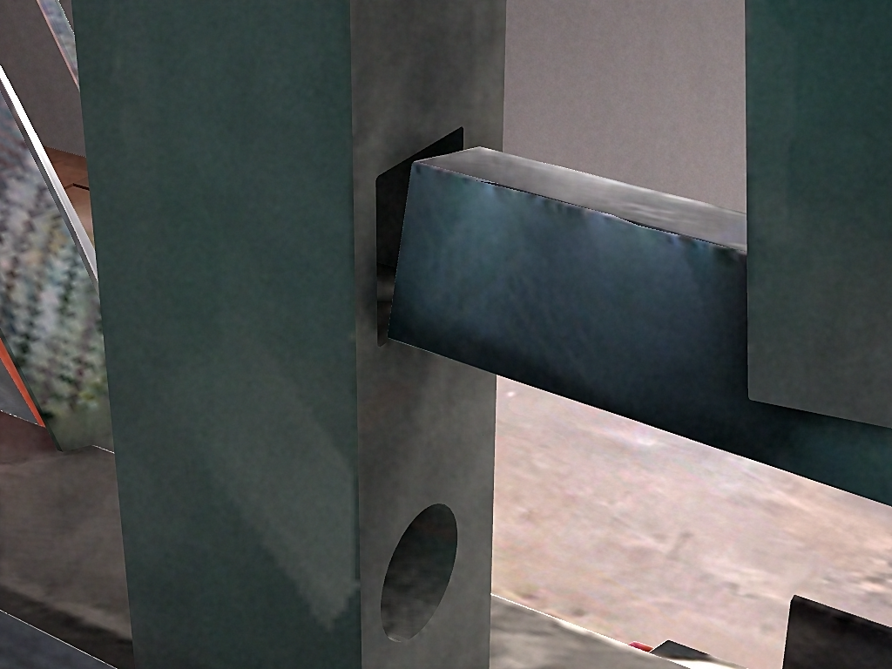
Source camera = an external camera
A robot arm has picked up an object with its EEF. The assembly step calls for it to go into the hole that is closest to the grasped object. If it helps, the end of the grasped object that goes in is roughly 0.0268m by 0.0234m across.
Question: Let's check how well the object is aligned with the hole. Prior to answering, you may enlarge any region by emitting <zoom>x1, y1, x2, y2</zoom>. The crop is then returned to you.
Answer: <zoom>330, 0, 810, 480</zoom>
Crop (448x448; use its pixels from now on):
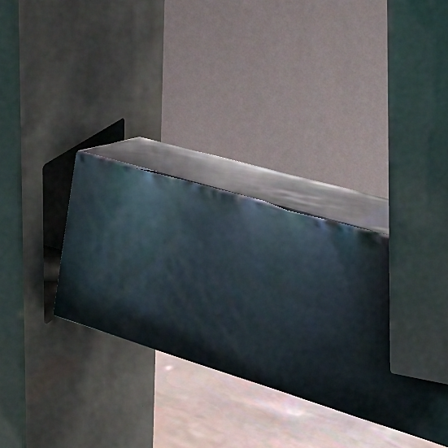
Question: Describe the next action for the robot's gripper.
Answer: Turn the object 13° counterclockwise, as seen from its back end. Then guide it straight in.
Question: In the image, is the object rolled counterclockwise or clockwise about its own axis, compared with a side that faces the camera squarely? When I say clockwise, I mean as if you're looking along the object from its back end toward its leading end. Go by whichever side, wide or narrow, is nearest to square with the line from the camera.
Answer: counterclockwise
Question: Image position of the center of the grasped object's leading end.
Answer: [94, 223]
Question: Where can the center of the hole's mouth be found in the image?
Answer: [84, 220]
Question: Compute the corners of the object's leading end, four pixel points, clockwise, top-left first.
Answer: [71, 149], [139, 135], [115, 291], [47, 315]
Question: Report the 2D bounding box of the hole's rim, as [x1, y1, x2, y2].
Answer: [42, 116, 124, 325]
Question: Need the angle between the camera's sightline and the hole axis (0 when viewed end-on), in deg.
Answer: 61°
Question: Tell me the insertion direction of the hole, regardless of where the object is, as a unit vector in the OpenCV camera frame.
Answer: [-0.85, -0.25, 0.46]
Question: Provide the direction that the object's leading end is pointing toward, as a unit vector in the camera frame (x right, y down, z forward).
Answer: [-0.85, -0.27, 0.44]
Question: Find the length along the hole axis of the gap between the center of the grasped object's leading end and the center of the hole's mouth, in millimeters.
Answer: 1.9 mm
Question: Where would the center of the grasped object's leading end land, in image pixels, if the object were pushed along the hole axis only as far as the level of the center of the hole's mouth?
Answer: [84, 221]
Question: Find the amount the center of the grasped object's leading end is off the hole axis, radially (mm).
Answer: 0.2 mm
